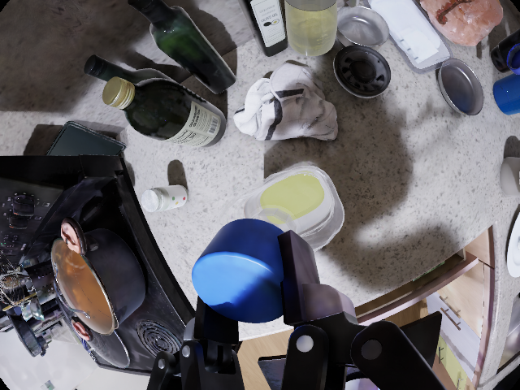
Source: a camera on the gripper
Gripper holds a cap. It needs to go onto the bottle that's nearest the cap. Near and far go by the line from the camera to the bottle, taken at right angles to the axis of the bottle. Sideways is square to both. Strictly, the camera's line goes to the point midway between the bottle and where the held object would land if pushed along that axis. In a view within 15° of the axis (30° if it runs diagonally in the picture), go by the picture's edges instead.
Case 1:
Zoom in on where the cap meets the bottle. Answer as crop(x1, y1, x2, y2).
crop(190, 180, 340, 330)
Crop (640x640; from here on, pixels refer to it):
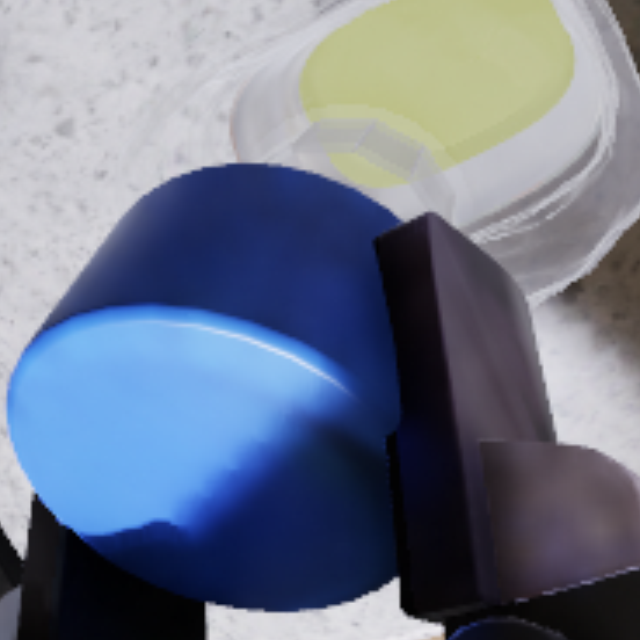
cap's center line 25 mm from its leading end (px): [212, 479]
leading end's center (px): [277, 320]
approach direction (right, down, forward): [0.20, -0.10, 0.97]
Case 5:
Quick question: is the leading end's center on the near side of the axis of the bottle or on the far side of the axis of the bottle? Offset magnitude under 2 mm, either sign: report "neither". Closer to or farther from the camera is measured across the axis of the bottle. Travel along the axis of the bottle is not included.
near side
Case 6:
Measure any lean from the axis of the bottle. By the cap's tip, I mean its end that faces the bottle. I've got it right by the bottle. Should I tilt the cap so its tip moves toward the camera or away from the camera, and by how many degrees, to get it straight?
Tip away from the camera, 16°
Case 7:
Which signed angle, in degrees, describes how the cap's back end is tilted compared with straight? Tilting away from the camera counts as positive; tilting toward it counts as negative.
+16°
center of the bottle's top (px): [329, 263]
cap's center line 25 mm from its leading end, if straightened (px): [214, 418]
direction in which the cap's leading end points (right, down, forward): [0.22, -0.38, 0.90]
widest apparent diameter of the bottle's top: 247 px
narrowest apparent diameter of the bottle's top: 228 px
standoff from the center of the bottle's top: 31.7 mm
